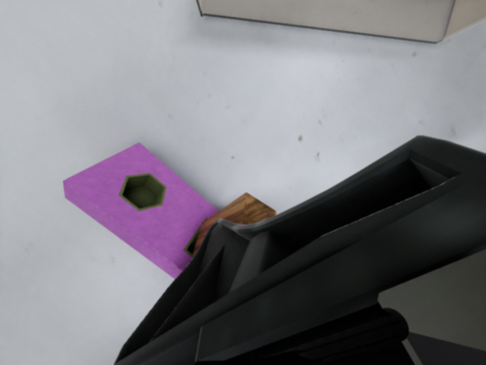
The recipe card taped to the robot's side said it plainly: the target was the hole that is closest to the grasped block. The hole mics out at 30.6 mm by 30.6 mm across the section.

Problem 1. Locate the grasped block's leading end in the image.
[212, 244]
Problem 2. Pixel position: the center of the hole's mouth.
[211, 245]
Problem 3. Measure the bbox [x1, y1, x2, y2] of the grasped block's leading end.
[191, 222, 228, 268]
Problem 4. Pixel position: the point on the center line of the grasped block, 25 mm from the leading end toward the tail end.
[230, 235]
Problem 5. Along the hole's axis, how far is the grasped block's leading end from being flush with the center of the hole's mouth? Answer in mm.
1.4 mm
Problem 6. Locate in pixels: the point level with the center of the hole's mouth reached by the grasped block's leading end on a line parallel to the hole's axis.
[211, 245]
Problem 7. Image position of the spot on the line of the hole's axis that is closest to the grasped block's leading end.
[212, 244]
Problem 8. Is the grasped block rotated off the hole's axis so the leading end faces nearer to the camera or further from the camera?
nearer
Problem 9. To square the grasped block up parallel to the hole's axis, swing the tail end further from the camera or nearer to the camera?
nearer
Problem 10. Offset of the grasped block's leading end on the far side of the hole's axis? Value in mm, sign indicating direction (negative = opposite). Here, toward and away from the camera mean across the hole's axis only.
0.0
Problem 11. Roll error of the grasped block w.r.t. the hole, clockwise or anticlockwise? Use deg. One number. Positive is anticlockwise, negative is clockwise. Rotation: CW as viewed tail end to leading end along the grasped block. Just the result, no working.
17.3
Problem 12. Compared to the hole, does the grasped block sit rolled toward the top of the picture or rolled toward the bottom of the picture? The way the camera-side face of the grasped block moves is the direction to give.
down
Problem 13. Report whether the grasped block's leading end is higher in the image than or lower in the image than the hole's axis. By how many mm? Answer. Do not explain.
0.1 mm lower
